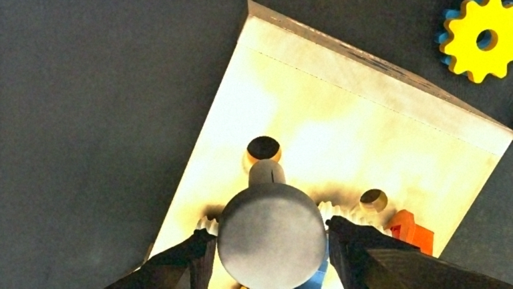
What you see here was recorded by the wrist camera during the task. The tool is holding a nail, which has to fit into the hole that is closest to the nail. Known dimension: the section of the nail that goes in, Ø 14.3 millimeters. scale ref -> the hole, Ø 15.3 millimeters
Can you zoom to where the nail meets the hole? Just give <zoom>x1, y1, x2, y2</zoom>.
<zoom>210, 130, 340, 260</zoom>
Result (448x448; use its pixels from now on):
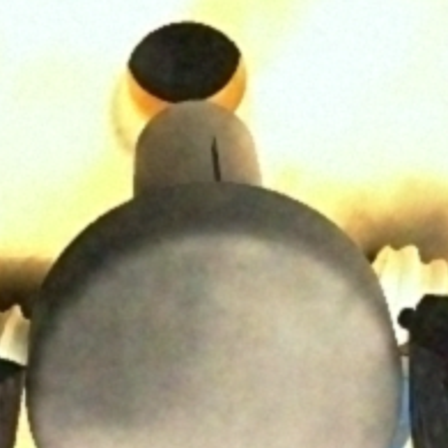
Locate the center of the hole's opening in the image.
[185, 79]
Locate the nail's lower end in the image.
[195, 156]
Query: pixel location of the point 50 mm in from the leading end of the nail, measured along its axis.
[212, 374]
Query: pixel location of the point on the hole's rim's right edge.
[247, 73]
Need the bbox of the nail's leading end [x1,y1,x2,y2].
[134, 99, 256, 212]
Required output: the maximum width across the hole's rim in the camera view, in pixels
123 px
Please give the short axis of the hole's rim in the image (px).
114 px
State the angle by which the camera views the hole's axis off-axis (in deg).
20°
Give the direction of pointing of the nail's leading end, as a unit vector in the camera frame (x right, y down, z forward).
[-0.01, -0.32, 0.95]
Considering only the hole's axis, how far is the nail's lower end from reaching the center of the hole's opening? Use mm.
19 mm
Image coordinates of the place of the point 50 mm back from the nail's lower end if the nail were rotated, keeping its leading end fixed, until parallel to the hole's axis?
[216, 377]
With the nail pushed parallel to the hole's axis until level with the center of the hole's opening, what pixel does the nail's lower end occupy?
[189, 96]
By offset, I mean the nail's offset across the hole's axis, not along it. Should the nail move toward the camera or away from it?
toward
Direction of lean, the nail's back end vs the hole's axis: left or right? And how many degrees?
0°
